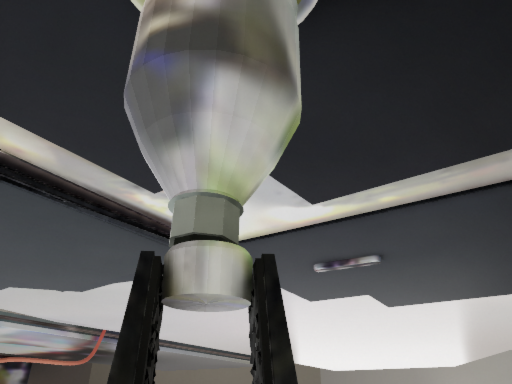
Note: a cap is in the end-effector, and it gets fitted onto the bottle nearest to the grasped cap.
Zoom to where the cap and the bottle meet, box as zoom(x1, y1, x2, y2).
zoom(150, 200, 280, 330)
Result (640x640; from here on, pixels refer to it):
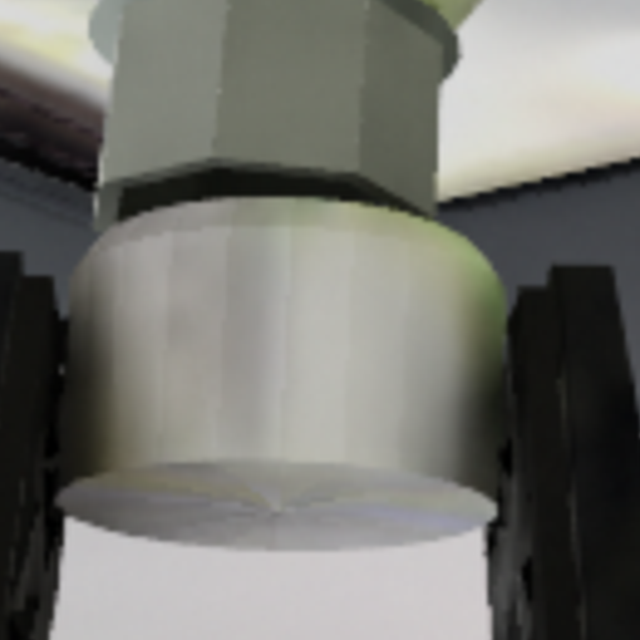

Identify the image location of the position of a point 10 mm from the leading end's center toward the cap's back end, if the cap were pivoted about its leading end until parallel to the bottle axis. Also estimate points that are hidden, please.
(280, 409)

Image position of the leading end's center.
(291, 263)

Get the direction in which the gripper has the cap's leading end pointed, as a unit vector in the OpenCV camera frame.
[0.00, -0.90, 0.44]

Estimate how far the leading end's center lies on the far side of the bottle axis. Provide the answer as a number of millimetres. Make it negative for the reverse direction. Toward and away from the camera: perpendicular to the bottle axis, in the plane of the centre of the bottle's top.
1

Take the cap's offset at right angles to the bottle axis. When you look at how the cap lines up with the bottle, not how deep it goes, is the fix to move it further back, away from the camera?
No

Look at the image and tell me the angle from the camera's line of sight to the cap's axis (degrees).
72

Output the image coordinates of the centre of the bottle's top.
(263, 223)

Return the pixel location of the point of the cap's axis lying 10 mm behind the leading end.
(283, 410)

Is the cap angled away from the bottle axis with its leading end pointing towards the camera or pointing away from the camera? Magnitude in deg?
1° towards

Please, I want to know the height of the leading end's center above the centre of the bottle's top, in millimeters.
2

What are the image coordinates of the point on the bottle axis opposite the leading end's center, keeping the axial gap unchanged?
(260, 253)

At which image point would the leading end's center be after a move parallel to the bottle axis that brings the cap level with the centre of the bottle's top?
(293, 232)
